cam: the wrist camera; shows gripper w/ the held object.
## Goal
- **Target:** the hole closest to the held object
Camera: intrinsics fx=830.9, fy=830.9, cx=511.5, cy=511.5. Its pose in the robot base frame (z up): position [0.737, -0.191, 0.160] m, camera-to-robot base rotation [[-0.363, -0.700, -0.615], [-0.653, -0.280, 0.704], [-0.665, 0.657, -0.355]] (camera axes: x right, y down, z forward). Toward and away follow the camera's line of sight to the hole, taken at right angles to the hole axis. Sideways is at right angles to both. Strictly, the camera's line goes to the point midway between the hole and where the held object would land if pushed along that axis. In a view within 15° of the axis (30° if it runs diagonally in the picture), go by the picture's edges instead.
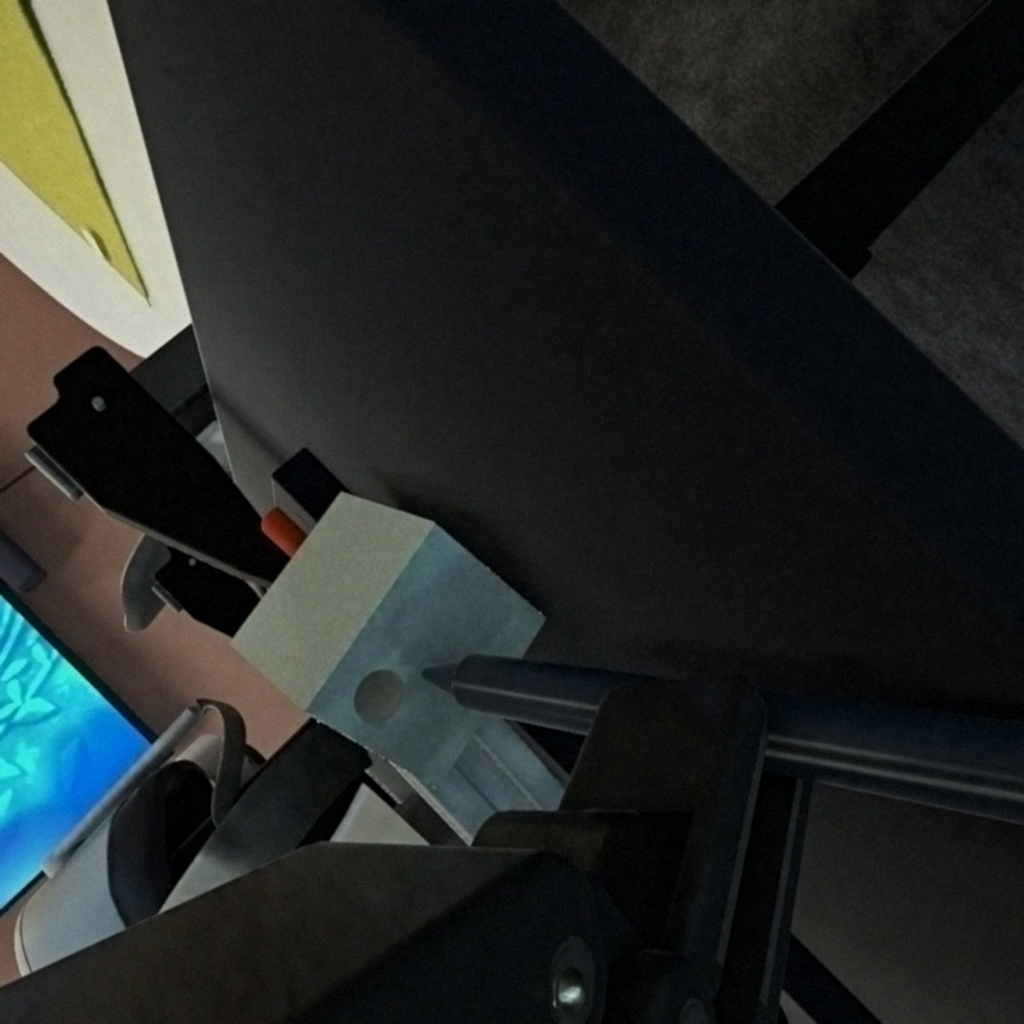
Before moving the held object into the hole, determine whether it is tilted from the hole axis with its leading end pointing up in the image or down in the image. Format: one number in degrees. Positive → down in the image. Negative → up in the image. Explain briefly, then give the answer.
Leading end at (424, 673)
50 mm back along its center line: (635, 708)
If it were straight, that would be at (601, 784)
The difference has a component of 82.7 px up in the image
At about 7.12 px/mm, that's 82.7 / 7.12 = 11.6 mm
Its rear end leans asin(11.6 / 50) = 13° that way, so its leading end points down in the image
Answer: 13
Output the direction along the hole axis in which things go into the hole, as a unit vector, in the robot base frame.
[-0.17, 0.98, 0.00]
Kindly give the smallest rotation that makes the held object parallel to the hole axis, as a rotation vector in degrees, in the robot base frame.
[-13, -2, -3]
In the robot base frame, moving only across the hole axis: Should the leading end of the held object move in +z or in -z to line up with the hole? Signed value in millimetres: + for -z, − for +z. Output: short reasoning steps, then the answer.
Move down in the image ≈ 8.2 mm, along [-0.22, -0.04, 0.98]
Move away from the camera ≈ 0.8 mm, along [-0.96, -0.17, -0.22]
z: 8.2 × 0.98 + 0.8 × -0.22 = 7.9 mm
Answer: -7.9
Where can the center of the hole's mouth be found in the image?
(379, 696)
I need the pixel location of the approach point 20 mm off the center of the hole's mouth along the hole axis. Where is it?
(430, 734)
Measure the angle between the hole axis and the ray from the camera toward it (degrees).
34
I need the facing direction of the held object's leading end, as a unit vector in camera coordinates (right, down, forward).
[-0.69, 0.04, 0.73]
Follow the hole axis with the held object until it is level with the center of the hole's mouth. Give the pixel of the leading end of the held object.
(400, 658)
